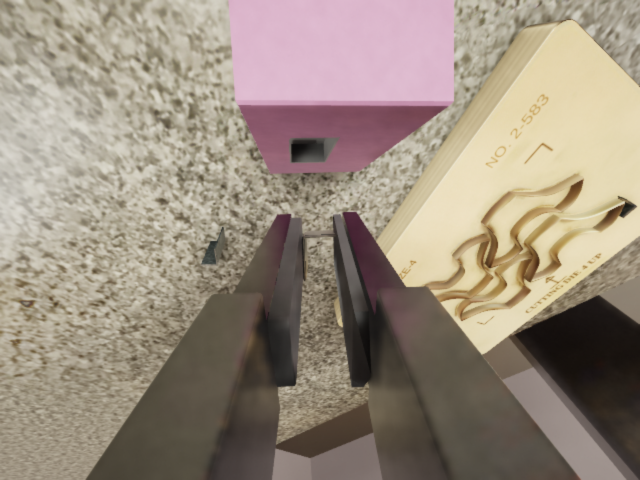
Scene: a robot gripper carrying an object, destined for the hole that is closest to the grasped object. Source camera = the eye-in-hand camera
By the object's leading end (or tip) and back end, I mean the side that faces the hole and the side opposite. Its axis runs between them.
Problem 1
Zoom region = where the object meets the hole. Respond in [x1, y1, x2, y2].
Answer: [210, 0, 470, 260]
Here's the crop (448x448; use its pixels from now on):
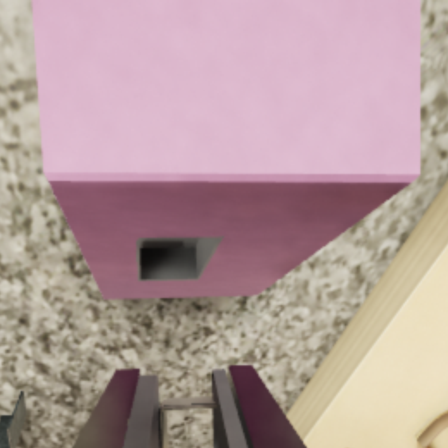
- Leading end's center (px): (186, 400)
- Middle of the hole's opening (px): (173, 262)
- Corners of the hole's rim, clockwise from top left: (139, 240), (218, 239), (197, 278), (140, 279)
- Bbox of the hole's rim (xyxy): [139, 239, 218, 279]
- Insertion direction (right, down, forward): [-0.04, -1.00, -0.08]
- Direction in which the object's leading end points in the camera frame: [-0.04, -1.00, -0.08]
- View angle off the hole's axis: 76°

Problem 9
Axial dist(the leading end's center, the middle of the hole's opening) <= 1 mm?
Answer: No
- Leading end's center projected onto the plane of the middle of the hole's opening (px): (179, 244)

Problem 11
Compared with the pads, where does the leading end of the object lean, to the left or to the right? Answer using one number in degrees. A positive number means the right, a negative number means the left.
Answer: 0

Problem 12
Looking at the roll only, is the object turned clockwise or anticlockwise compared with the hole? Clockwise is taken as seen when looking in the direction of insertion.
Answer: Anticlockwise

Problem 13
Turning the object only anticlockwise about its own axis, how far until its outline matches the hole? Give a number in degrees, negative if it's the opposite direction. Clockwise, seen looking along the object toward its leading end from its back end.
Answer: -4

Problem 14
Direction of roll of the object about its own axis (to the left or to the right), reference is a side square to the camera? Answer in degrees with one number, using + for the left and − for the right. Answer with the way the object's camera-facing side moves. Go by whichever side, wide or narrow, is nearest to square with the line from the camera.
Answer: -1

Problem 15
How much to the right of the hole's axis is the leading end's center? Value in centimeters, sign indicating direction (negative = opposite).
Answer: 0.1

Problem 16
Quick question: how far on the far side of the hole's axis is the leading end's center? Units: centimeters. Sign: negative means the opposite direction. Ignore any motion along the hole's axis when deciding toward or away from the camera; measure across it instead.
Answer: -1.2

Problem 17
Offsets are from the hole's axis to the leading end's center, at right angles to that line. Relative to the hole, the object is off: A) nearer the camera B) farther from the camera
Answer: A
